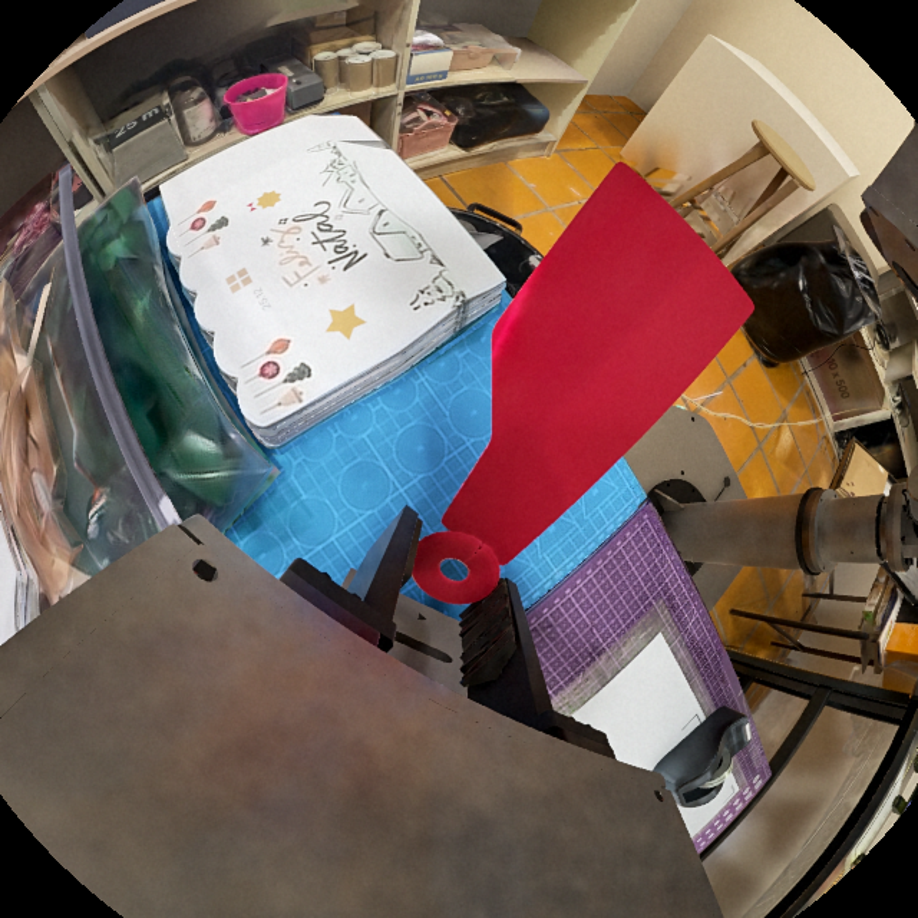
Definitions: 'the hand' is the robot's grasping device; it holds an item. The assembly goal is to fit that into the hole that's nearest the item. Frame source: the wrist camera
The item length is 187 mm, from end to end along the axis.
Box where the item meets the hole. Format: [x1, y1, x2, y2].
[170, 260, 700, 790]
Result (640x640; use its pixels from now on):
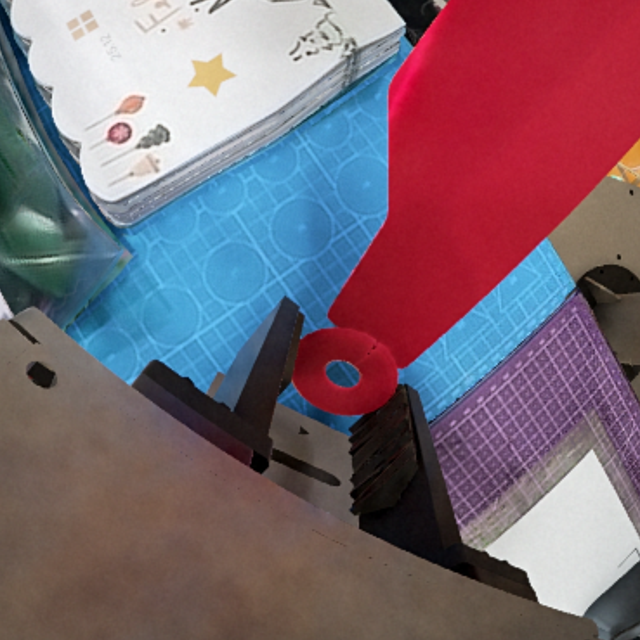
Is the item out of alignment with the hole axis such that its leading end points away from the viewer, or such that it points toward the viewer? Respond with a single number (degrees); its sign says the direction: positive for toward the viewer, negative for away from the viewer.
-5
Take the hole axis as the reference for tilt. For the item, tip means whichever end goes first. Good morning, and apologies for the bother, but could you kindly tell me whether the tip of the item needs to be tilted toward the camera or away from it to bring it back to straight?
Toward
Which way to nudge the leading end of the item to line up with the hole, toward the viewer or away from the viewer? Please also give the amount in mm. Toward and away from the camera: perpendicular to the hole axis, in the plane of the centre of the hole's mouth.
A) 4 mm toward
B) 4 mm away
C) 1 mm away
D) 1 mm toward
B
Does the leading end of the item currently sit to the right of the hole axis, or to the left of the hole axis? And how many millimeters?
Left, 6 mm
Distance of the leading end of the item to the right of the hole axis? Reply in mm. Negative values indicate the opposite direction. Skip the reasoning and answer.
-6
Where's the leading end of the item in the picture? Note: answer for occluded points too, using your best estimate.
(318, 407)
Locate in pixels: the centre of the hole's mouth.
(297, 464)
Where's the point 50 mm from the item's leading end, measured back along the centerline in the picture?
(392, 307)
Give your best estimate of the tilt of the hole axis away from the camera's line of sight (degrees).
49 degrees
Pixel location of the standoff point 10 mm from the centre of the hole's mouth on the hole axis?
(308, 449)
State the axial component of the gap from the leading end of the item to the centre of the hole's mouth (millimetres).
32 mm
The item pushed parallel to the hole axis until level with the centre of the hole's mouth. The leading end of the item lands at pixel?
(280, 460)
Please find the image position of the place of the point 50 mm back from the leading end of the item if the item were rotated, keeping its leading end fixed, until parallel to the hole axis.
(391, 301)
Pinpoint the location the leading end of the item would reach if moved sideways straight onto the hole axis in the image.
(335, 413)
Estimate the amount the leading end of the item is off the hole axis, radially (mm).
7 mm
